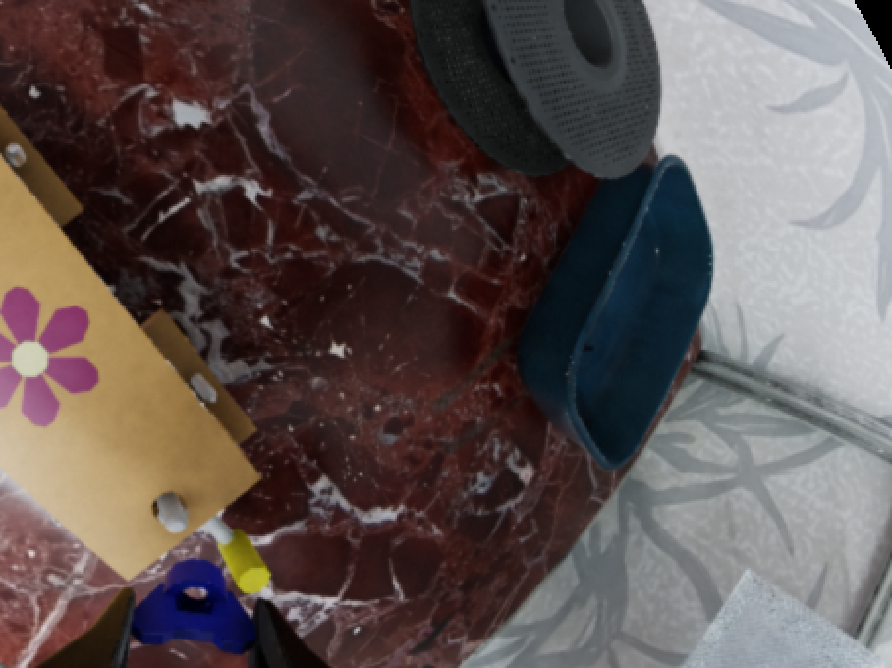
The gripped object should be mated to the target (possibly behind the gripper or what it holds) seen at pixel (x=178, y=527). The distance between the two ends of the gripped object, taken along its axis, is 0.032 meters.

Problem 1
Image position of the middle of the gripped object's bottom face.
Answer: [195, 582]

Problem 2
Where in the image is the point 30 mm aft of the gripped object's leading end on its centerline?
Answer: [193, 641]

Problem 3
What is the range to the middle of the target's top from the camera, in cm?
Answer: 20.7 cm

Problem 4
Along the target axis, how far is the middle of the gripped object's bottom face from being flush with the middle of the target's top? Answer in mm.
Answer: 29.8 mm

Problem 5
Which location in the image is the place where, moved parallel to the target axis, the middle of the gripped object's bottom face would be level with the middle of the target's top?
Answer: [176, 536]

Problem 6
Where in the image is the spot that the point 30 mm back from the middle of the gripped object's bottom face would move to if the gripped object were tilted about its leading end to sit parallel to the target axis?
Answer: [219, 641]

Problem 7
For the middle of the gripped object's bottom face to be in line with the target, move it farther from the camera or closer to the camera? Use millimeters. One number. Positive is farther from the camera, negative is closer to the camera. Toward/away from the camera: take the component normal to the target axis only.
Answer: -3.9

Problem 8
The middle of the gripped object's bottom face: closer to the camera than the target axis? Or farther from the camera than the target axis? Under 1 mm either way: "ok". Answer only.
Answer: farther

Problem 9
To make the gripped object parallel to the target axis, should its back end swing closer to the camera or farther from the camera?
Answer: farther

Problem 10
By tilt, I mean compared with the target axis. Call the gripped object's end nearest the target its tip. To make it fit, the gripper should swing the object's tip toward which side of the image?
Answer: Left

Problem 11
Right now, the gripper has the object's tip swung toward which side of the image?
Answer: Right
